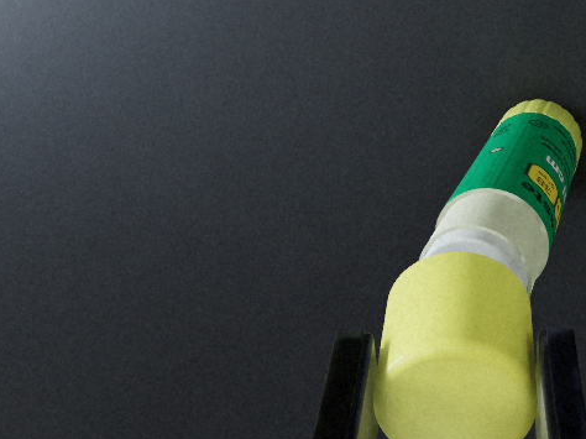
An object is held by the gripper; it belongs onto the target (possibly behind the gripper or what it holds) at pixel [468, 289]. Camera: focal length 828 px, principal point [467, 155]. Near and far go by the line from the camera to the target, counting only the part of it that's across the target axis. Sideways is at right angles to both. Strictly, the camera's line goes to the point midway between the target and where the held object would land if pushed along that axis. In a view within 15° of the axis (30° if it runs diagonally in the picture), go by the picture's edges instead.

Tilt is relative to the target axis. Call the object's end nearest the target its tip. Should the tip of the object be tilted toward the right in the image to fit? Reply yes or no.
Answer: yes

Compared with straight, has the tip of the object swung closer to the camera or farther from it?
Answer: closer

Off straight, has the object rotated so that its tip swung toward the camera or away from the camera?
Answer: Toward the camera
